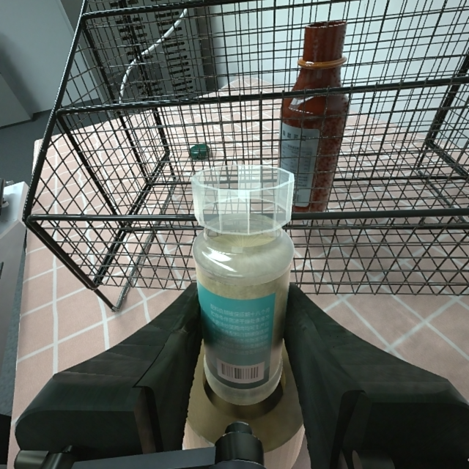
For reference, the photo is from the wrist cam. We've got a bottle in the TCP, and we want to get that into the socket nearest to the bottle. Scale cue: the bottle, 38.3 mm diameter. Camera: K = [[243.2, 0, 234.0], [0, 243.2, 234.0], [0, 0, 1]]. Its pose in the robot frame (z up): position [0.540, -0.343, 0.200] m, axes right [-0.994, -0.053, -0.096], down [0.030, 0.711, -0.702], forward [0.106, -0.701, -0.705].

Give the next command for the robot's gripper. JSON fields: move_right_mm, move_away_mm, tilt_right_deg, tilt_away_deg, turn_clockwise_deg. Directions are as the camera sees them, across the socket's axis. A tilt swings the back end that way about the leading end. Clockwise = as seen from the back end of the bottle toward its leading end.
{"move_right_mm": 0.5, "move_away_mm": 0.4, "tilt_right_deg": 1, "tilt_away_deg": 3, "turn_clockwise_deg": 0}
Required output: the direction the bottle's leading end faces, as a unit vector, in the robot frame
[0.06, 0.30, -0.95]
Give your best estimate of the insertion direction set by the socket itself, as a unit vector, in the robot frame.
[0.08, 0.35, -0.93]
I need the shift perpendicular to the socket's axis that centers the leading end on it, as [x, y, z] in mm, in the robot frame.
[-0.5, -0.3, -0.2]
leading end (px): [242, 367]
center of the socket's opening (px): [243, 373]
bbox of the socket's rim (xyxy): [202, 340, 285, 418]
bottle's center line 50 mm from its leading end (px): [242, 290]
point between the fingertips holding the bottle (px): [242, 298]
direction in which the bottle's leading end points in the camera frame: [0.02, 0.88, 0.47]
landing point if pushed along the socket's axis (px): [242, 374]
